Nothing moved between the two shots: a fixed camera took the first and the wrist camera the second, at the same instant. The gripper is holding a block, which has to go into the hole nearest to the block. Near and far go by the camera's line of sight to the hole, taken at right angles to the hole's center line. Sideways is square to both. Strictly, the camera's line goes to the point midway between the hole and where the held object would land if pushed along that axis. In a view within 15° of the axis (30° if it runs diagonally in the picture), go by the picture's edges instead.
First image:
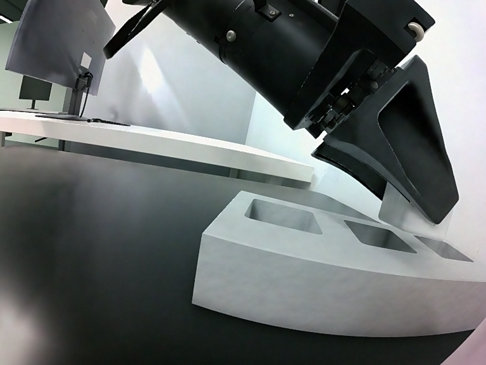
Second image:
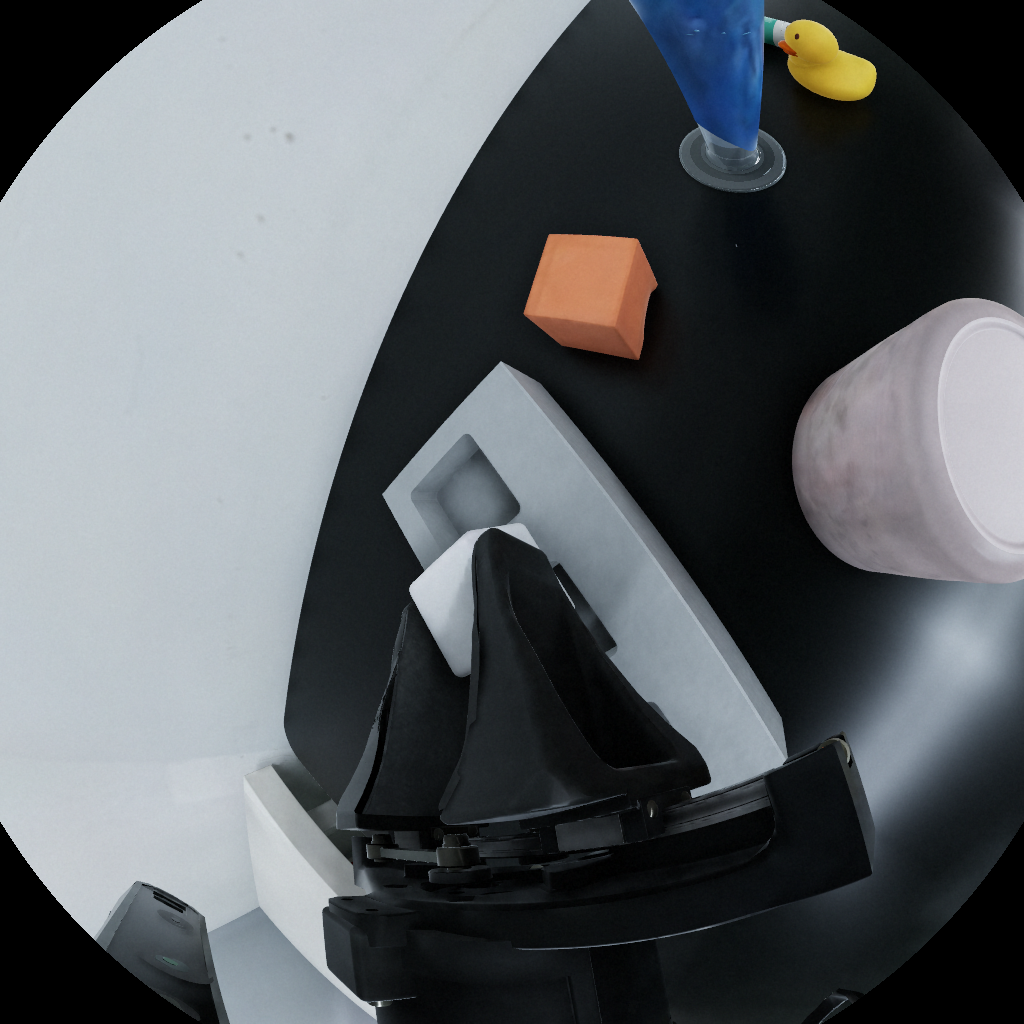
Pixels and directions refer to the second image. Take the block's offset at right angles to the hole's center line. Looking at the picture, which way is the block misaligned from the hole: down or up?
Up

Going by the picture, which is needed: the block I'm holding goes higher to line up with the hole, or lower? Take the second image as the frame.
lower

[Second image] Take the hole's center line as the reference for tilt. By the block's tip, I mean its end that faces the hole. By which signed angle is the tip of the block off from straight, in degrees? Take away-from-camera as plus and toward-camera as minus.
-6°

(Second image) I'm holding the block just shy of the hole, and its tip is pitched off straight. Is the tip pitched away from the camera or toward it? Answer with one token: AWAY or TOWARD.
TOWARD
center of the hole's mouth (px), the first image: [378, 235]
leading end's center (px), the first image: [409, 230]
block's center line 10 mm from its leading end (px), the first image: [414, 213]
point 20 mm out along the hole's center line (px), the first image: [390, 201]
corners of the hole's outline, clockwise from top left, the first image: [341, 219], [390, 229], [419, 254], [361, 243]
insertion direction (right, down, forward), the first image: [-0.21, 0.96, 0.18]
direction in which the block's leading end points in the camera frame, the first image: [-0.25, 0.96, 0.08]
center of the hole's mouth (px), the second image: [546, 632]
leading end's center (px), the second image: [516, 590]
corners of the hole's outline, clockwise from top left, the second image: [480, 614], [556, 556], [621, 650], [536, 698]
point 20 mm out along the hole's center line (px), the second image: [517, 651]
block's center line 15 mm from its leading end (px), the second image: [488, 600]
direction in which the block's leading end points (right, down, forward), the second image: [0.58, -0.06, 0.81]
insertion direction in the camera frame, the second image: [0.49, -0.02, 0.87]
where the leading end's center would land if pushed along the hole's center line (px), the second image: [527, 585]
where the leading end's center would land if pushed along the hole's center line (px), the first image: [404, 243]

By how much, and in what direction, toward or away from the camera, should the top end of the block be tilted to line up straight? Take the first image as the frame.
6° toward the camera

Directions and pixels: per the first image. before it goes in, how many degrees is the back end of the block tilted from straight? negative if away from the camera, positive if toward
-6°
